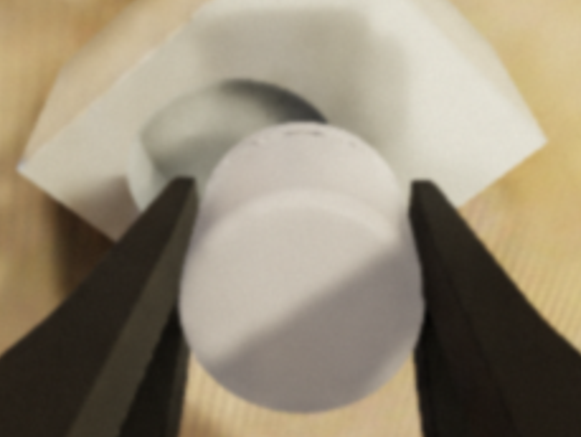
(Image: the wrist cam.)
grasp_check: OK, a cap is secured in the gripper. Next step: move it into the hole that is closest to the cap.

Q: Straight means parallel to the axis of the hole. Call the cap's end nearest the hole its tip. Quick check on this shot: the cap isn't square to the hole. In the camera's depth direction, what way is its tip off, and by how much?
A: Away from the camera, 12°
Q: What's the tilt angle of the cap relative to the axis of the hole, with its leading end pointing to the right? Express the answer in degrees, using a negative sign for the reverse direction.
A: +4
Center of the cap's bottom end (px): [302, 216]
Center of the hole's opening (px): [235, 171]
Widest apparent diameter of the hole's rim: 214 px
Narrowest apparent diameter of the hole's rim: 174 px
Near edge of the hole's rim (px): [231, 78]
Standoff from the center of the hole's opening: 11.9 mm
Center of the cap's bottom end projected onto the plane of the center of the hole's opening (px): [298, 165]
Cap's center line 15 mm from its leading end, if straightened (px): [310, 297]
